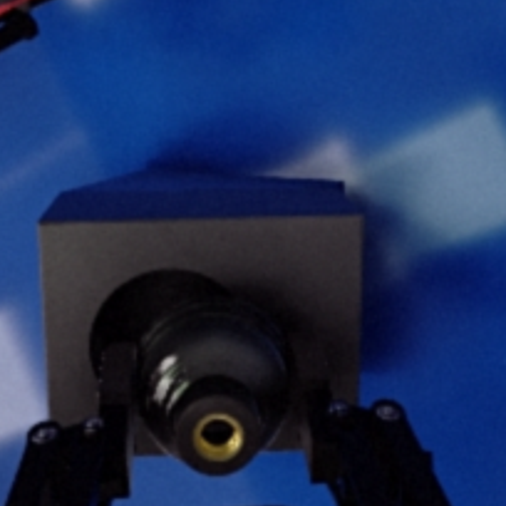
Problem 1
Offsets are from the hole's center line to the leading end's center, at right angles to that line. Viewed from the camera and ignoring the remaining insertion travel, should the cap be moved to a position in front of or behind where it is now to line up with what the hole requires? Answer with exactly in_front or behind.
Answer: in_front

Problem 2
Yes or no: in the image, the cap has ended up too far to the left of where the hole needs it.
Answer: No
